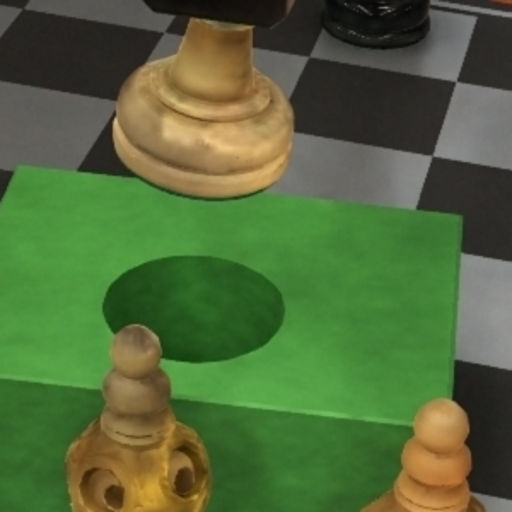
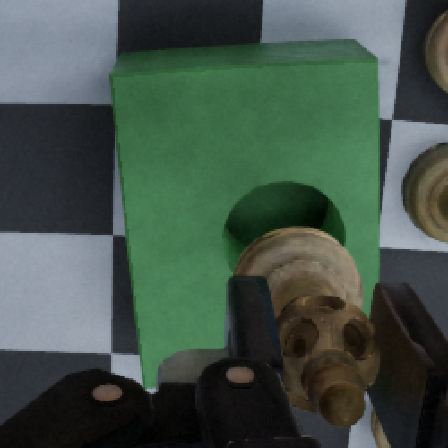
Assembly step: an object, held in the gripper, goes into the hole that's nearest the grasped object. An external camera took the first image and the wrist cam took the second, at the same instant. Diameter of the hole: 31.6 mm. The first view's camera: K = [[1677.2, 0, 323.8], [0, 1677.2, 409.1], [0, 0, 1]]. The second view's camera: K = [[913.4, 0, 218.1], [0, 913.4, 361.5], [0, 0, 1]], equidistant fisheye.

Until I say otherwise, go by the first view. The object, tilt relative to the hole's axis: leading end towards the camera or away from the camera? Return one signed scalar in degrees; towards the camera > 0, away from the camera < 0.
-2
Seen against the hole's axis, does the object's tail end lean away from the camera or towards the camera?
Towards
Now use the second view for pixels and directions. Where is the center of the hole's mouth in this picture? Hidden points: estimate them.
(284, 240)
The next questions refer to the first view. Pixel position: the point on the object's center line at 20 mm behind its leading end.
(216, 43)
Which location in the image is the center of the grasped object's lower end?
(199, 152)
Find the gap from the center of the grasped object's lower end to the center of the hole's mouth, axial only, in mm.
31 mm
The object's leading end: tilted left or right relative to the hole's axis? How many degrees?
Left, 6°
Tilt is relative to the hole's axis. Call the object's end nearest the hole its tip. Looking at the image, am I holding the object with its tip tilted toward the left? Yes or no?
Yes
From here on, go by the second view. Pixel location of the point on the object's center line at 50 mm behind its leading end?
(325, 369)
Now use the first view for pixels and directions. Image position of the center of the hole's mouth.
(194, 306)
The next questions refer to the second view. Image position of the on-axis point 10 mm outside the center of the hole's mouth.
(287, 254)
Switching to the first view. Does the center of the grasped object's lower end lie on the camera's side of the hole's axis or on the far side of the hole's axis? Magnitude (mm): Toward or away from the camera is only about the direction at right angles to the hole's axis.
Far side, 1 mm
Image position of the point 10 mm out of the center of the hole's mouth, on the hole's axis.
(195, 259)
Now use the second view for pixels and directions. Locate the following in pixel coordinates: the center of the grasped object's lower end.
(294, 287)
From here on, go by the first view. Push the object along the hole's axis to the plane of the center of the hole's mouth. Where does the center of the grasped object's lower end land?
(195, 305)
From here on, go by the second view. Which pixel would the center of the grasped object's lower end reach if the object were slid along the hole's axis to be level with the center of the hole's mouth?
(282, 240)
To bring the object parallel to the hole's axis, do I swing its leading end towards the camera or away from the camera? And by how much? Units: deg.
Towards, 6°
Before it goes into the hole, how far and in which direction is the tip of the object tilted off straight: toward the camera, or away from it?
6° away from the camera
